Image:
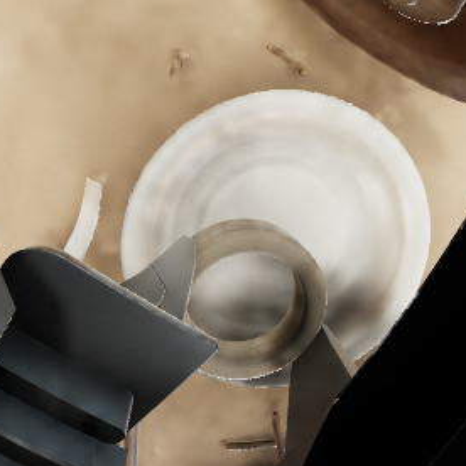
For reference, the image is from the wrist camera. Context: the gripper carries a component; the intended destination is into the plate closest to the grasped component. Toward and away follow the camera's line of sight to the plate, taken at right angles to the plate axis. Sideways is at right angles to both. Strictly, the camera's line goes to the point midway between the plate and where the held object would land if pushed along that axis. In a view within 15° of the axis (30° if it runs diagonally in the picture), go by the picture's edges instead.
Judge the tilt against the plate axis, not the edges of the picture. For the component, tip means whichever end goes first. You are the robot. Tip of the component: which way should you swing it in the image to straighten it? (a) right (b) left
a
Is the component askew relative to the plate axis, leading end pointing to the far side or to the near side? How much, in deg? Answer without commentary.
1° to the far side
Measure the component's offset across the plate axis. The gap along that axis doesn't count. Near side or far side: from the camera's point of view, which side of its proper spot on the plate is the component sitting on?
Far side
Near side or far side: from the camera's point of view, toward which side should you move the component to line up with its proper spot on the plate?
Near side
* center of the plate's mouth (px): (286, 258)
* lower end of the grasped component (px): (239, 292)
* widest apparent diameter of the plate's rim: 297 px
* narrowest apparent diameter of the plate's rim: 270 px
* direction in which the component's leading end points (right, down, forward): [-0.14, -0.31, 0.94]
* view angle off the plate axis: 26°
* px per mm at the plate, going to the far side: 2.8
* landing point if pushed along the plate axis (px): (238, 288)
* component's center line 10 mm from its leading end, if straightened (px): (243, 307)
